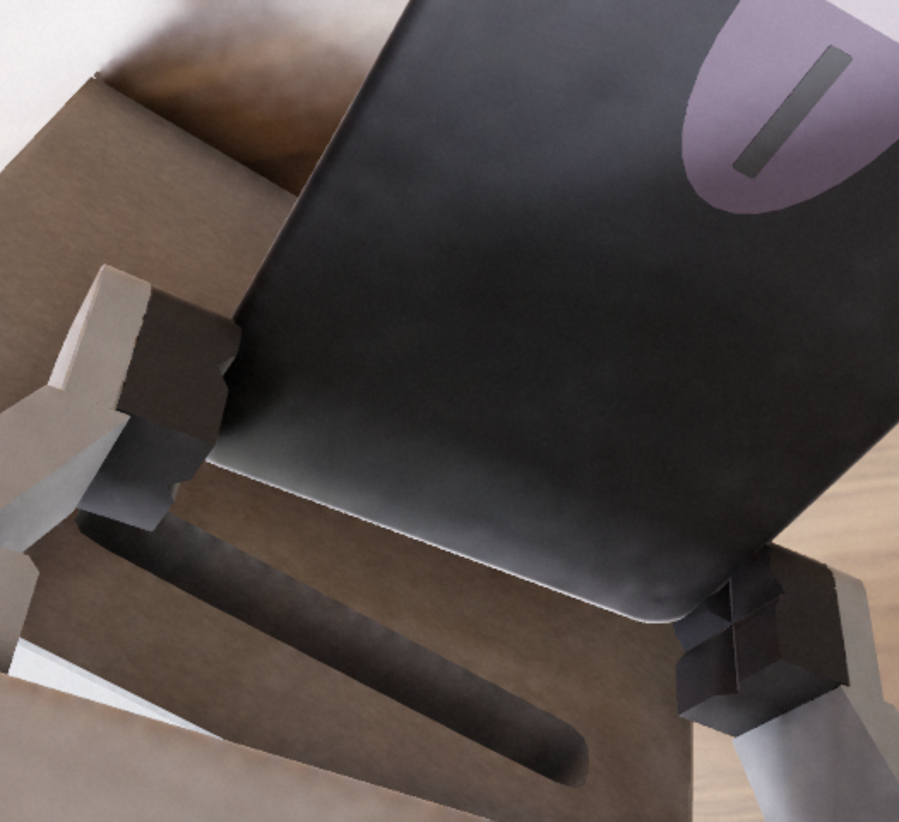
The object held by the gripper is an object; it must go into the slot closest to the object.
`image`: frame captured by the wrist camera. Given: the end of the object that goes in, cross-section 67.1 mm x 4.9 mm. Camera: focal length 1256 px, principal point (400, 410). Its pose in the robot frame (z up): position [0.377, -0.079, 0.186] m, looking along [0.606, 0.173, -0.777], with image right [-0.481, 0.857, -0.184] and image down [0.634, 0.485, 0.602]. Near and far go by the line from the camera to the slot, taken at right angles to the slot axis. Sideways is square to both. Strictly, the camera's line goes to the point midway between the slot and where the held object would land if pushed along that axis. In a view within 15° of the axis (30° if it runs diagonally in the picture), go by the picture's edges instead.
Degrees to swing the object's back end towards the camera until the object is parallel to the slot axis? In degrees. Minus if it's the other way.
1

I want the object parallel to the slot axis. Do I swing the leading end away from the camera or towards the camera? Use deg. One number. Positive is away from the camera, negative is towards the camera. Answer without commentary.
1

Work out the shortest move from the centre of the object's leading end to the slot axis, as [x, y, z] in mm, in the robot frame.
[0.0, -1.2, 2.6]

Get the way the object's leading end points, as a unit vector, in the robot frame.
[1.00, 0.02, 0.02]

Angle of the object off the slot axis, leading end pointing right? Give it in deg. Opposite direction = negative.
1

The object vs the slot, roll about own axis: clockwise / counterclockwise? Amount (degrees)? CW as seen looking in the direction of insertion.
counterclockwise, 11 degrees

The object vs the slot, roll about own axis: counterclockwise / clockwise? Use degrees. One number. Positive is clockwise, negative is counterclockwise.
-11

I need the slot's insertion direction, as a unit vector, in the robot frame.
[1.00, 0.00, 0.00]

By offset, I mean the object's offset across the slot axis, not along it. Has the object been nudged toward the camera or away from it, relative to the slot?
Away from it

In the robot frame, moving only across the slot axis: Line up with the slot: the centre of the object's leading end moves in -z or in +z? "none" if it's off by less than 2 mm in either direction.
+z

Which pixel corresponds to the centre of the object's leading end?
(436, 539)

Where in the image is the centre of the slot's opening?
(345, 639)

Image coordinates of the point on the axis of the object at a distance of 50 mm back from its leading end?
(699, 217)

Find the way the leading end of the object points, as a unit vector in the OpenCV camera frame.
[-0.47, 0.66, 0.59]

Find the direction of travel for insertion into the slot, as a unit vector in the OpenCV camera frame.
[-0.48, 0.63, 0.61]

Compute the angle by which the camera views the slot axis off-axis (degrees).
43 degrees

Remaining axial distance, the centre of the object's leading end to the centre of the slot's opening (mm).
19.5 mm

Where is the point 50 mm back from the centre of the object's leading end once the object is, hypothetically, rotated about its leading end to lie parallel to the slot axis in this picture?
(707, 228)

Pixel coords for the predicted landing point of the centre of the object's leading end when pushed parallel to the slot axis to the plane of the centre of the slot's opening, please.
(358, 628)
